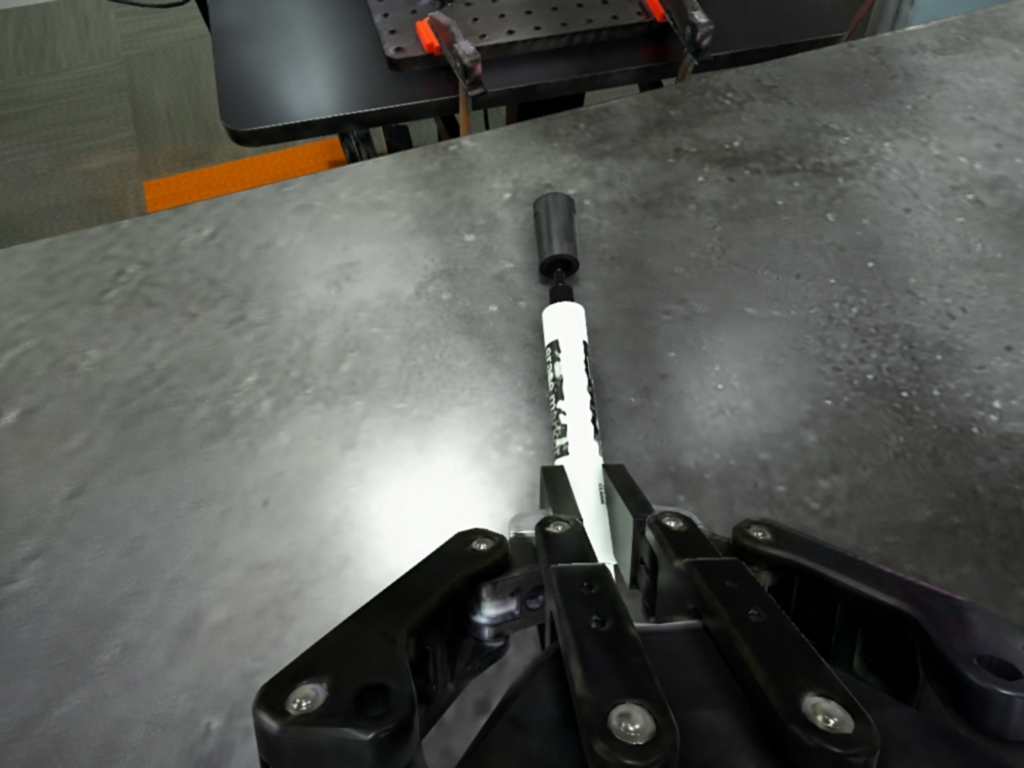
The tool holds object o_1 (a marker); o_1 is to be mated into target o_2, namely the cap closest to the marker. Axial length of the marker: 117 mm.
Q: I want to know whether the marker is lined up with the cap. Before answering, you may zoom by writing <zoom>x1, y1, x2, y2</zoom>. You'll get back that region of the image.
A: <zoom>520, 220, 620, 320</zoom>
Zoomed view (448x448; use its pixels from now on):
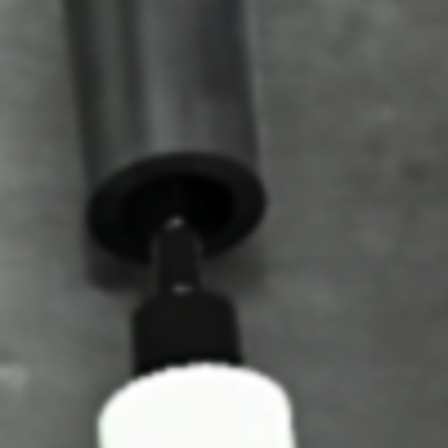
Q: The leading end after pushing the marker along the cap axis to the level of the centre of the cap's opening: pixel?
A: (170, 199)
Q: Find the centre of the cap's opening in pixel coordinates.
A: (176, 210)
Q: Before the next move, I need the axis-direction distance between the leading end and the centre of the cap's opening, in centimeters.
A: 0.22 cm
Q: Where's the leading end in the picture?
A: (172, 220)
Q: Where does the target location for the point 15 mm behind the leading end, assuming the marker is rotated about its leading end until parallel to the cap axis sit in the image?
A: (186, 362)
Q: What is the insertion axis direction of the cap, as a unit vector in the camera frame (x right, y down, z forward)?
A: [-0.04, -0.90, 0.43]
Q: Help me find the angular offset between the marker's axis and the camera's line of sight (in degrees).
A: 52.3°
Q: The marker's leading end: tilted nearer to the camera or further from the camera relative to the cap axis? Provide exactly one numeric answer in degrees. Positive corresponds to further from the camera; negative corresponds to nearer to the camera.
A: 0.3
